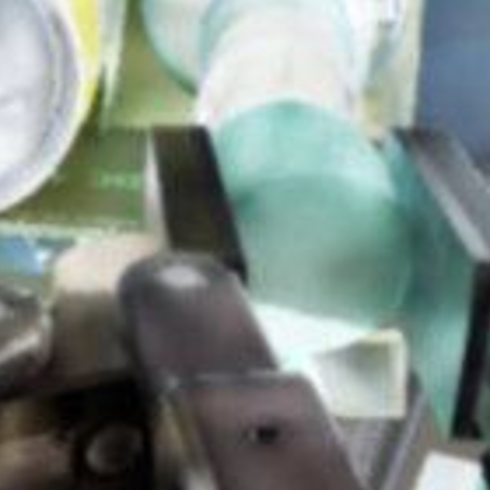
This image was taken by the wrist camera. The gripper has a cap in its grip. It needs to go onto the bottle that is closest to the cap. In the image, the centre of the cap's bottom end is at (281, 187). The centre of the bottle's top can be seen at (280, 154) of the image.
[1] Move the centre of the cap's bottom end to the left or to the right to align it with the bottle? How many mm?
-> 0.0 mm

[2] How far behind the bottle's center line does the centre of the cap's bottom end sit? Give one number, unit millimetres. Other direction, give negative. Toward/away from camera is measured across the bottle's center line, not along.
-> -0.3
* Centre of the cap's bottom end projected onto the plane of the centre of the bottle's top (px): (280, 152)
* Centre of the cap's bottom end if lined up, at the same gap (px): (281, 189)
